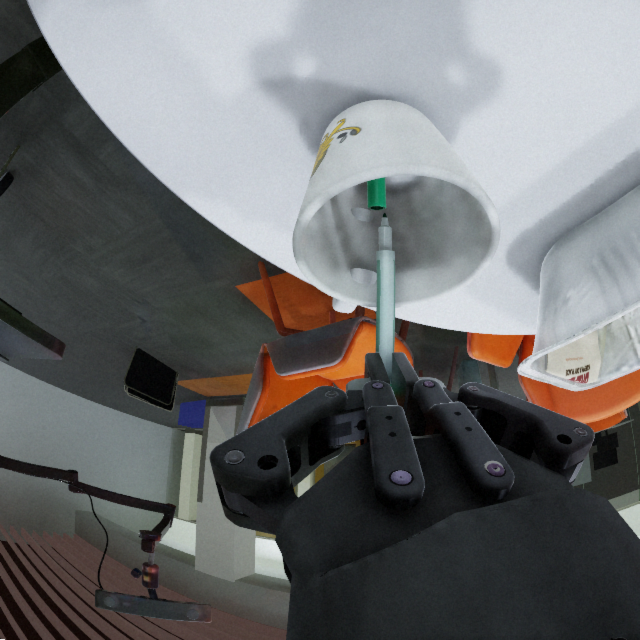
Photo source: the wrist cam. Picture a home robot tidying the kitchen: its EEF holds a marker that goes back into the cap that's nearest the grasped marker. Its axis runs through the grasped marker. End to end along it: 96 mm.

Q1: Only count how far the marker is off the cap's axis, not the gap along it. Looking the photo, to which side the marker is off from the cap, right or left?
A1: Right
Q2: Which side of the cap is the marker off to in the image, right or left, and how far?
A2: Right, 4.1 mm
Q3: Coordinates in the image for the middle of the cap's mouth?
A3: (377, 207)
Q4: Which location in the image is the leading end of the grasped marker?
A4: (384, 212)
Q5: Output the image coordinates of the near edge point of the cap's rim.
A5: (376, 206)
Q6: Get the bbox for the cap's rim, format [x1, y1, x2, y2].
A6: [370, 206, 383, 209]
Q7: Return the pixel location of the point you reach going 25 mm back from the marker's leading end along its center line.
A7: (385, 258)
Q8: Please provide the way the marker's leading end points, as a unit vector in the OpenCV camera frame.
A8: [0.00, -1.00, -0.06]
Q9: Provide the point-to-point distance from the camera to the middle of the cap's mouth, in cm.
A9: 17.9 cm
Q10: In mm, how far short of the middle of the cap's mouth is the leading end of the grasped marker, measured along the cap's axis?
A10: 3.3 mm
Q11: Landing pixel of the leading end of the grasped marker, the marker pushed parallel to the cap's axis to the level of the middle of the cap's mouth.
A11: (384, 207)
